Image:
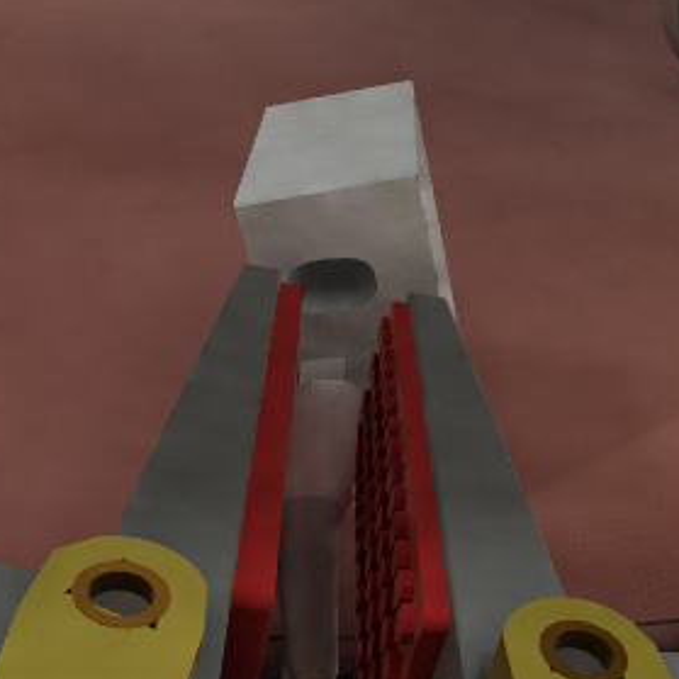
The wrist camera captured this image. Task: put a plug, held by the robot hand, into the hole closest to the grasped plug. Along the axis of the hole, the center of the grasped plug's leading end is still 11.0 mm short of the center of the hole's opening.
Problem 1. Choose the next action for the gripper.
Tilt the plug's rear end 5° closer to the camera, pivoting on its leading end. Move the plug 5.6 mm closer to the camera. Then push it straight in.
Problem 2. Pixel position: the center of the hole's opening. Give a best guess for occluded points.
(331, 285)
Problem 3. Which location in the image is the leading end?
(324, 361)
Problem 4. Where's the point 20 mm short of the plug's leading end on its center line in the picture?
(317, 468)
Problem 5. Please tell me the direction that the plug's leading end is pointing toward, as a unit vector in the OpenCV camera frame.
[0.02, -0.56, 0.83]
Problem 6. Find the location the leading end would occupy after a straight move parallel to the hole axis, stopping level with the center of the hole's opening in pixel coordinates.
(328, 318)
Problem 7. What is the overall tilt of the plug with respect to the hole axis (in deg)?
5
